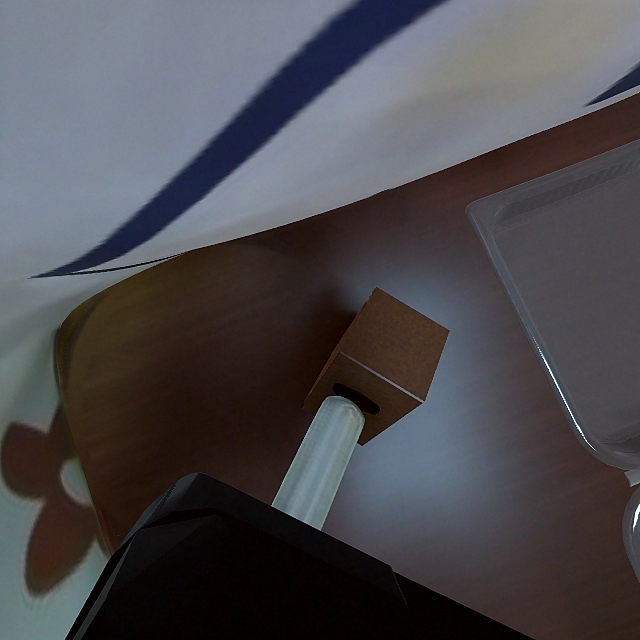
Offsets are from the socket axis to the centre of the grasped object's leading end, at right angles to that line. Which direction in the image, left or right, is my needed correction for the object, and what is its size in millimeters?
Right, 1.9 mm
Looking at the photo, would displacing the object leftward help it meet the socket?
No
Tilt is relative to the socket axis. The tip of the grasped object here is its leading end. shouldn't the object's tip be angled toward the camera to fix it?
yes
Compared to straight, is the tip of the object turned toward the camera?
No
